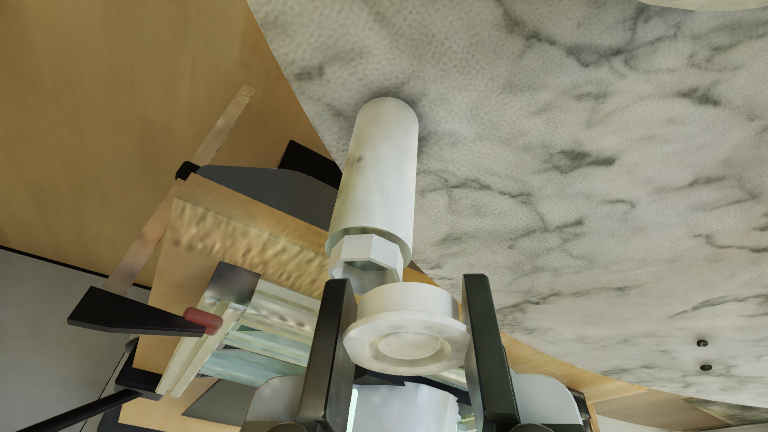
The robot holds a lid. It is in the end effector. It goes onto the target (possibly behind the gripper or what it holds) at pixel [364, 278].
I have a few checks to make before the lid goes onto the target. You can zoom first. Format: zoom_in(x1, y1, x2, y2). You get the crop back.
zoom_in(310, 150, 580, 420)
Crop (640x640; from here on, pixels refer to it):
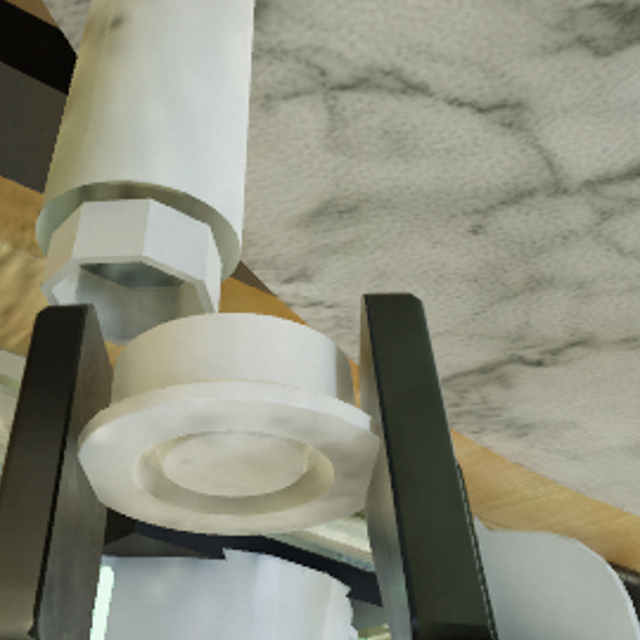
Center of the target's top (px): (129, 303)
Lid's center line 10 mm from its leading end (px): (232, 457)
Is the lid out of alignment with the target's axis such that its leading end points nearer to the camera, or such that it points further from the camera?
Further
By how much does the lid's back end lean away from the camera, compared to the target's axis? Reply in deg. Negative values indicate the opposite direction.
-3.3
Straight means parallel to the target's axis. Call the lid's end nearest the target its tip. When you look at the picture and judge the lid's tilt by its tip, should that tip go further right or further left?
The tip should go further right.
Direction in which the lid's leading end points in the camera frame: [0.03, -0.72, 0.69]
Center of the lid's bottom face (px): (231, 377)
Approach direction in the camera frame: [0.09, -0.75, 0.65]
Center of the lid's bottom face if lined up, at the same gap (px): (119, 369)
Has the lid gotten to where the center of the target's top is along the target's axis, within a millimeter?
No
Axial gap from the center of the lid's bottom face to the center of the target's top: 0.009 m
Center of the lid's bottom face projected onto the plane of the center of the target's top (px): (235, 309)
